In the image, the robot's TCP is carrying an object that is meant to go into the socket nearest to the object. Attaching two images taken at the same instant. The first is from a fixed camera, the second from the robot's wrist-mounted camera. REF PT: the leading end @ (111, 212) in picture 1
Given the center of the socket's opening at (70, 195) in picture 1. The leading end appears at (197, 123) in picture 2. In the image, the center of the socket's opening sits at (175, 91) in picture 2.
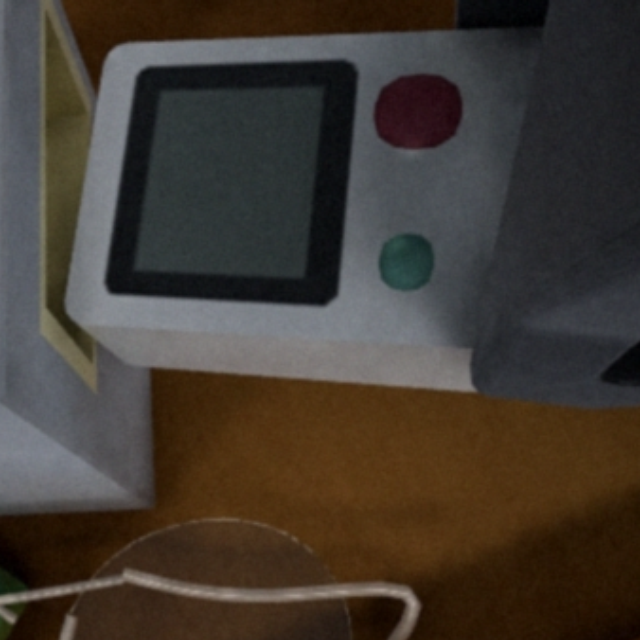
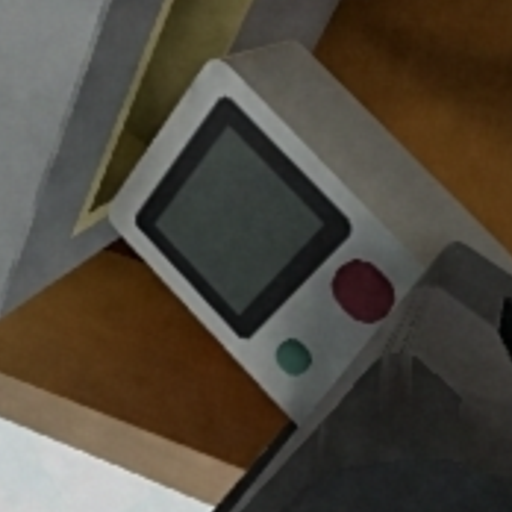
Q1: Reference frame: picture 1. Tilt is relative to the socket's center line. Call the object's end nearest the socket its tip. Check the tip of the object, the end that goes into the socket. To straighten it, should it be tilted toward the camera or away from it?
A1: Toward the camera

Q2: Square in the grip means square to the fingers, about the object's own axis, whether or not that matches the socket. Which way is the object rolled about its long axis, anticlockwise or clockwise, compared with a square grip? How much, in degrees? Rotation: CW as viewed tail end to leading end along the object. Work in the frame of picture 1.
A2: Anticlockwise, 8°

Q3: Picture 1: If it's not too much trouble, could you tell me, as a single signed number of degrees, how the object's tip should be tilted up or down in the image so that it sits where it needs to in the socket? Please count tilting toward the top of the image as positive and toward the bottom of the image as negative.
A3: -7°

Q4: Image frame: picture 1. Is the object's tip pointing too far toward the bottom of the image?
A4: No

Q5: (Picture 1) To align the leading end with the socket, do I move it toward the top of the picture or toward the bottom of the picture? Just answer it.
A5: Up

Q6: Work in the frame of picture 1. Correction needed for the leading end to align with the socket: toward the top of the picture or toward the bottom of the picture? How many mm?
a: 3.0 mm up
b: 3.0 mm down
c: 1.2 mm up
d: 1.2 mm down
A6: a

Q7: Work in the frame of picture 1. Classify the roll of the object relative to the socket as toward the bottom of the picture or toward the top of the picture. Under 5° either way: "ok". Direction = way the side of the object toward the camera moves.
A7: ok

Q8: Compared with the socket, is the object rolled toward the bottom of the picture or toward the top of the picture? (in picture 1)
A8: Down
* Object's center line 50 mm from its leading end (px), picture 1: (484, 221)
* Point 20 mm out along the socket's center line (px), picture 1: (206, 180)
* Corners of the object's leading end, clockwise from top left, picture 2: (212, 52), (288, 34), (185, 174), (104, 213)
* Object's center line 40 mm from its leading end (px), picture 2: (354, 287)
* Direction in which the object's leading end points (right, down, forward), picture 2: [-0.70, -0.71, 0.12]
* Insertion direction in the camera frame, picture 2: [-0.83, -0.54, 0.11]
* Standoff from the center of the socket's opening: 6.0 mm
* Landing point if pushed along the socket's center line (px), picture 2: (169, 105)
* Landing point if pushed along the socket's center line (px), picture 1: (71, 216)

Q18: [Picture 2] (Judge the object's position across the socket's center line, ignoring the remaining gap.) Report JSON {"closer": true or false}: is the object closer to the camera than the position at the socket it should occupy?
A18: {"closer": false}

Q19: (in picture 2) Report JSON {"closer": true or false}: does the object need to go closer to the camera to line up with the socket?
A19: {"closer": true}
